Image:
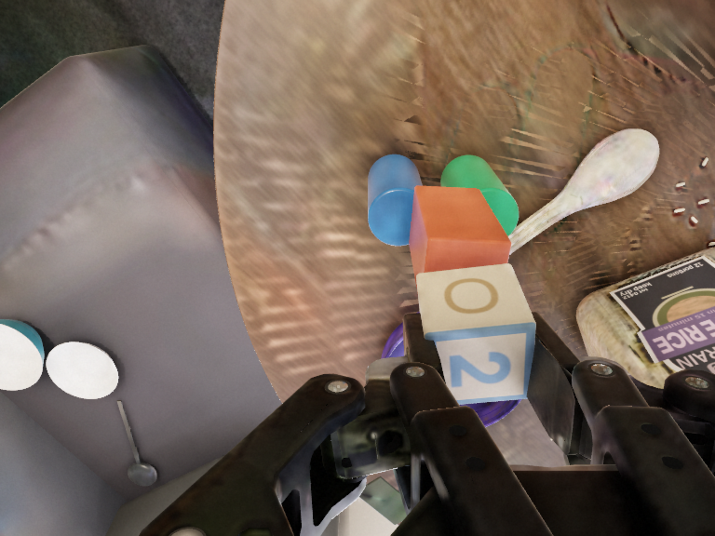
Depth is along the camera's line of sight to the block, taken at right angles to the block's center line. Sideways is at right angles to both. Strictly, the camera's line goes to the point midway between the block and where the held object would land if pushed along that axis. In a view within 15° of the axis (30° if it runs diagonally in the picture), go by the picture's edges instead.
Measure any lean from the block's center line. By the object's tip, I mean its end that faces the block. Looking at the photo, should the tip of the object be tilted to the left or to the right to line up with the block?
To the left.
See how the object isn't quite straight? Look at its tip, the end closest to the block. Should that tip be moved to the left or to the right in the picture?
Left
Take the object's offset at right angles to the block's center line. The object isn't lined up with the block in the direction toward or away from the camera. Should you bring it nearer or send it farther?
Nearer
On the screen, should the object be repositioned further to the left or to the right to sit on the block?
It should be repositioned further to the right.
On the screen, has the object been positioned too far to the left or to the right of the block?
It has been positioned too far to the left.
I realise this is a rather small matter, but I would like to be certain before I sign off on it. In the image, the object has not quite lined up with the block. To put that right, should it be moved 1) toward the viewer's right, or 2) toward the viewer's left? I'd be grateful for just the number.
1
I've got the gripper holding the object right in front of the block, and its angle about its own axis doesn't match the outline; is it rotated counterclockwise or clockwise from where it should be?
It's rotated 11° counterclockwise from where it should be.
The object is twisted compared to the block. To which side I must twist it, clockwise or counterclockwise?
Clockwise
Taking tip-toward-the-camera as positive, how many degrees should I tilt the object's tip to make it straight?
-6 degrees
